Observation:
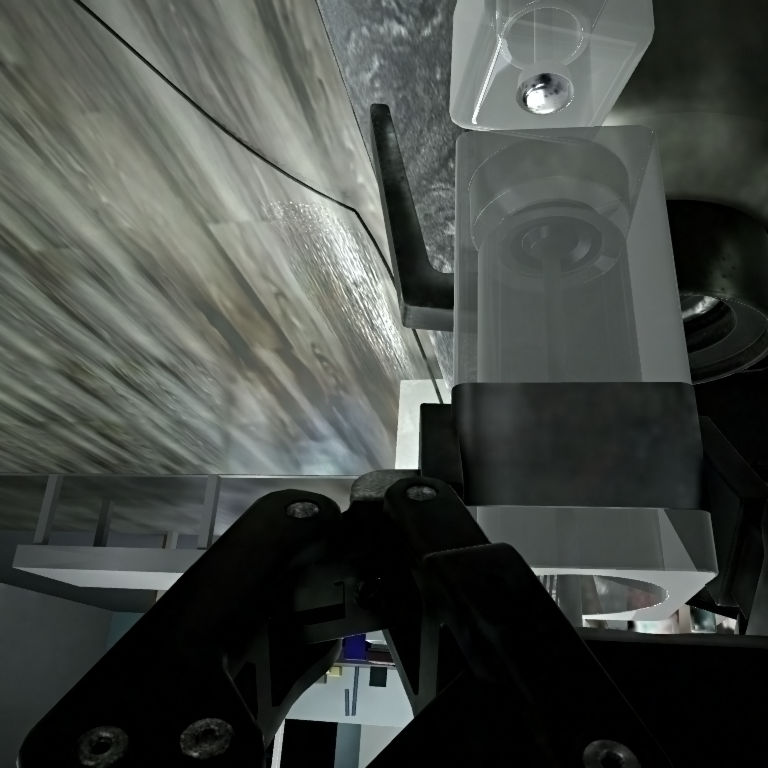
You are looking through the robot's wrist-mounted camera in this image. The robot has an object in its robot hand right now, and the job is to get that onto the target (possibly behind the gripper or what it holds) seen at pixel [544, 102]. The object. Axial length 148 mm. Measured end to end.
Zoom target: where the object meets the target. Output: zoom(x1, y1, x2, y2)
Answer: zoom(360, 0, 680, 320)
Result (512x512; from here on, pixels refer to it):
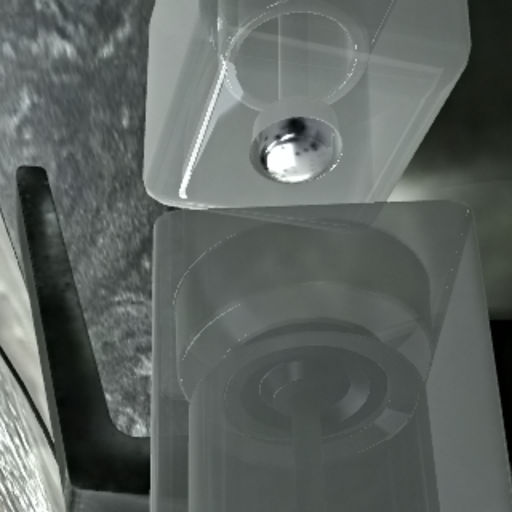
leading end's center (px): (299, 307)
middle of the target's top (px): (295, 164)
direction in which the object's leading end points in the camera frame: [0.05, -0.89, 0.45]
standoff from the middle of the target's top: 34.2 mm
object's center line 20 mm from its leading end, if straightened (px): (301, 412)
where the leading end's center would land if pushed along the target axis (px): (296, 146)
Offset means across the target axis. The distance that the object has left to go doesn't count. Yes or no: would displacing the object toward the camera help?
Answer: No
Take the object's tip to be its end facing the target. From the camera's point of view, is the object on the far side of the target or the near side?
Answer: The near side
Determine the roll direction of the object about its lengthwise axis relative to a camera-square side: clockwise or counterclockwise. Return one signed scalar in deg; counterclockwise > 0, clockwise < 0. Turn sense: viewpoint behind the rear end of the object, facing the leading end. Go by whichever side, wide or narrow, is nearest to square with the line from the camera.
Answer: -6.7
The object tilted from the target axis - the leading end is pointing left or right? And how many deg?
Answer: 1.7 degrees left
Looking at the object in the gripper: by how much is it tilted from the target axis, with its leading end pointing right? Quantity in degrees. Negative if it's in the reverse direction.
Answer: -1.7
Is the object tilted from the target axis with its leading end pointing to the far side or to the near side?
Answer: far side
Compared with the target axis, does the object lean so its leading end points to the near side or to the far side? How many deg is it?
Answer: 3.8 degrees to the far side
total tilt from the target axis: 4.1 degrees
